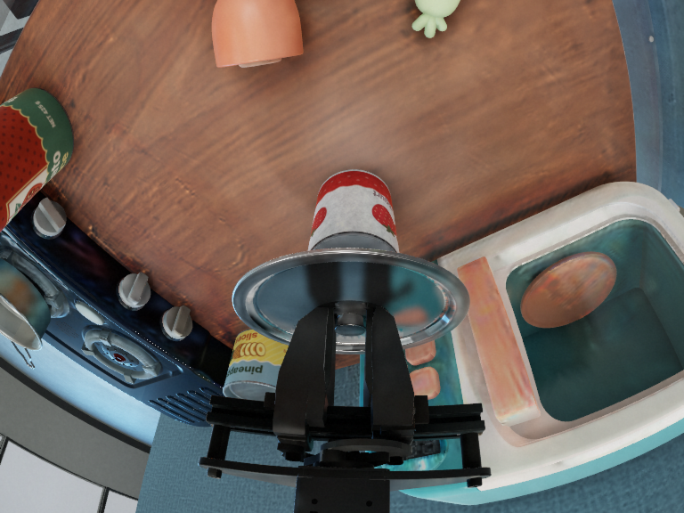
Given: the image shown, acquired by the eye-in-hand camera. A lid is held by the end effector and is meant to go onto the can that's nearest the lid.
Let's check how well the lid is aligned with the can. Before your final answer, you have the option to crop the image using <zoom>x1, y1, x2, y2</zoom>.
<zoom>220, 160, 490, 430</zoom>
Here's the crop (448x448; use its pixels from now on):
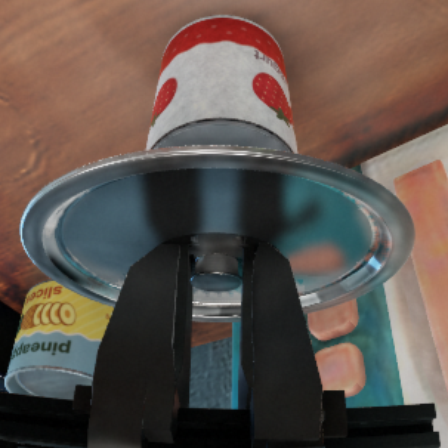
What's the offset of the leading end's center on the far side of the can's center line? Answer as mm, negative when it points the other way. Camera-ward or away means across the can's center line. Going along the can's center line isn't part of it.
0.0
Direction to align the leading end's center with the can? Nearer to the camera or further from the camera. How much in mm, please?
0.0 mm
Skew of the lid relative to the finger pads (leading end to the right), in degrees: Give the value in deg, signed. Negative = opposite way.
-1
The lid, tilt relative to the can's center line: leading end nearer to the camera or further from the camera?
nearer
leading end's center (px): [217, 248]
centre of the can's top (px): [221, 185]
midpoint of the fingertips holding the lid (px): [216, 271]
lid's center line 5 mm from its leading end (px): [216, 266]
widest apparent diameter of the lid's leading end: 333 px
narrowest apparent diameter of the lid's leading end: 148 px
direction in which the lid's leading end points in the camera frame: [0.03, -0.83, 0.56]
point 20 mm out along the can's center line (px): [220, 241]
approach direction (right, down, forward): [0.04, -0.68, 0.73]
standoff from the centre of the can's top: 22.6 mm
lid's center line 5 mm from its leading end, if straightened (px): [216, 264]
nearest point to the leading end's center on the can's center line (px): [219, 248]
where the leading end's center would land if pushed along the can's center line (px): [218, 185]
